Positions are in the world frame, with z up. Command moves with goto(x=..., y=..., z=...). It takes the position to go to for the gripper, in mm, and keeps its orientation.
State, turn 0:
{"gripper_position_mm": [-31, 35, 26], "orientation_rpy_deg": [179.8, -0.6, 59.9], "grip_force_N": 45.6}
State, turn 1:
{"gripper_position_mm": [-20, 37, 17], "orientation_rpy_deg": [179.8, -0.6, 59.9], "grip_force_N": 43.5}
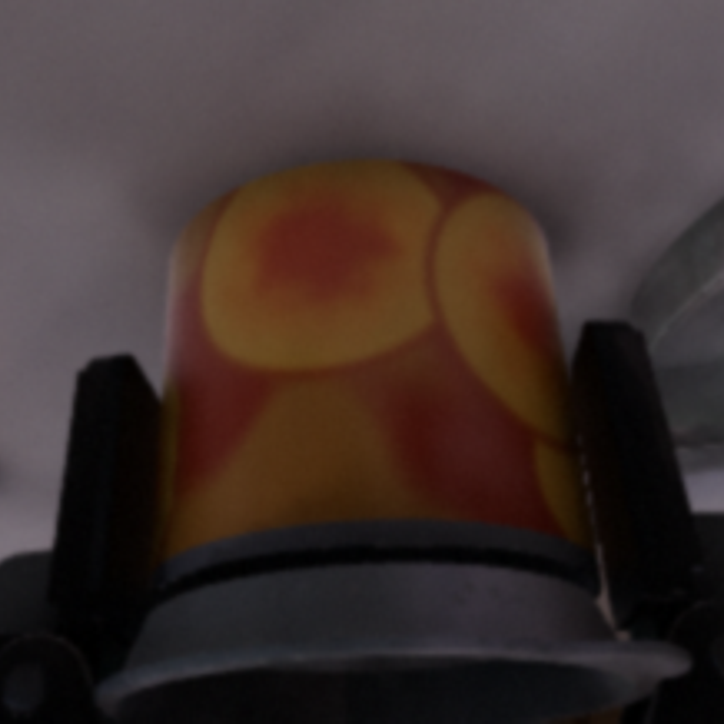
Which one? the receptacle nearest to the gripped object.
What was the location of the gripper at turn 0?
[-31, 35, 26]
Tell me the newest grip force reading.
43.5 N
